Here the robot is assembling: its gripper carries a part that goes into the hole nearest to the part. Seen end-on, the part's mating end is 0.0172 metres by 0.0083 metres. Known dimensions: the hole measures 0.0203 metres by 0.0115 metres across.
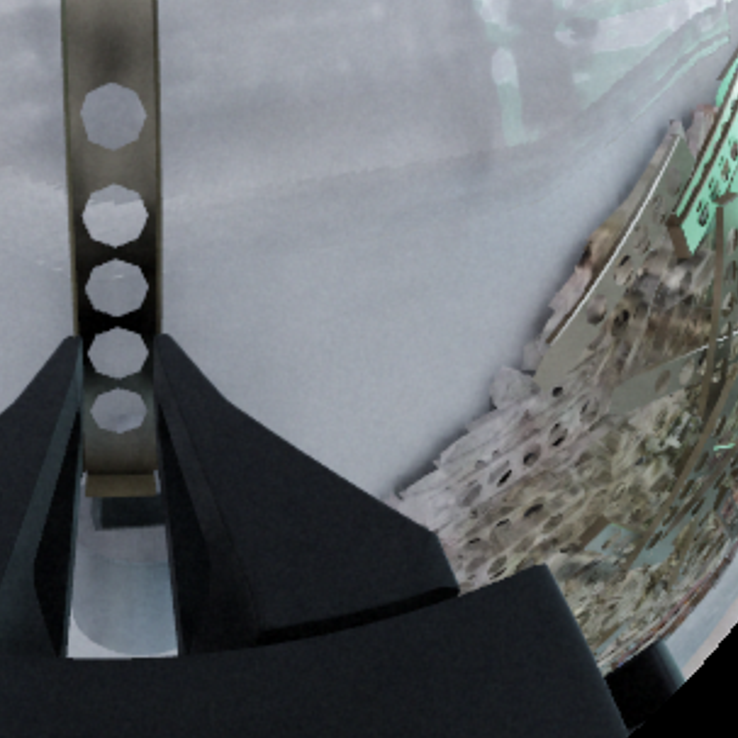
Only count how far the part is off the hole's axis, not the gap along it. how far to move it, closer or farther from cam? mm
closer, 2.9 mm

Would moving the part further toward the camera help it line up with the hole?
Yes

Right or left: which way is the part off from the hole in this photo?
It's off to the left.

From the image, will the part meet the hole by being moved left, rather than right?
No

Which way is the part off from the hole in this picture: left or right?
left

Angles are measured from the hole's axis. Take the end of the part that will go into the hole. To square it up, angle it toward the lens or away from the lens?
Toward the lens
